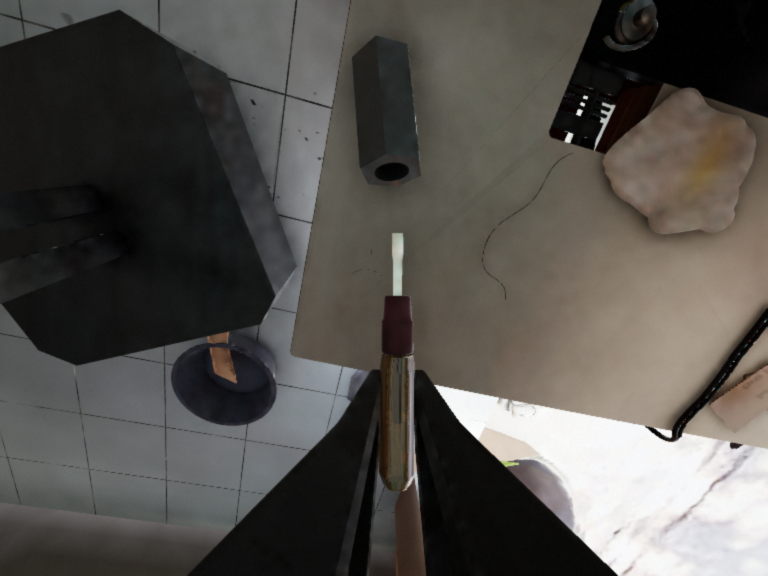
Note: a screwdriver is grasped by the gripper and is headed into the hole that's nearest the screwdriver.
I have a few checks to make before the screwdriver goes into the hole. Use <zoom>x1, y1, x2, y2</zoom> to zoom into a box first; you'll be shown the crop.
<zoom>260, 90, 520, 350</zoom>
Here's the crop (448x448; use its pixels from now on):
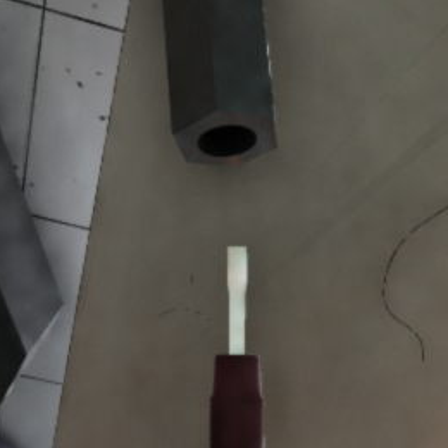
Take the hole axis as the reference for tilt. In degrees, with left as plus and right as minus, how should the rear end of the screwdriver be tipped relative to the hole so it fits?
-5.2°
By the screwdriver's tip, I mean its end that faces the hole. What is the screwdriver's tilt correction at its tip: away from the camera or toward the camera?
The tip needs 7.1° away from the camera.
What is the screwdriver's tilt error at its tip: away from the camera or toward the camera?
The tip is off by 7.1° toward the camera.
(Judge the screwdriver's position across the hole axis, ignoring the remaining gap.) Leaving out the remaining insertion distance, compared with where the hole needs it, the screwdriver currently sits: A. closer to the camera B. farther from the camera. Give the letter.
B
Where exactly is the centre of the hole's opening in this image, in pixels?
(227, 141)
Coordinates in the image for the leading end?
(237, 247)
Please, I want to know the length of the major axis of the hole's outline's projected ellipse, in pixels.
60 px
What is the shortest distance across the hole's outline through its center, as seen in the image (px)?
31 px
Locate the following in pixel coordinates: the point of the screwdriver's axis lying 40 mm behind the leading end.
(236, 442)
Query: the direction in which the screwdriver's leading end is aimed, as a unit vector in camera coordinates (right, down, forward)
[0.00, -1.00, 0.03]
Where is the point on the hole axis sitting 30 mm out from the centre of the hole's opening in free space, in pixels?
(239, 284)
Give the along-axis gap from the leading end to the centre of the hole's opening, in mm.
21.0 mm
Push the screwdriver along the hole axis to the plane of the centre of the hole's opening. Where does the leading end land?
(228, 152)
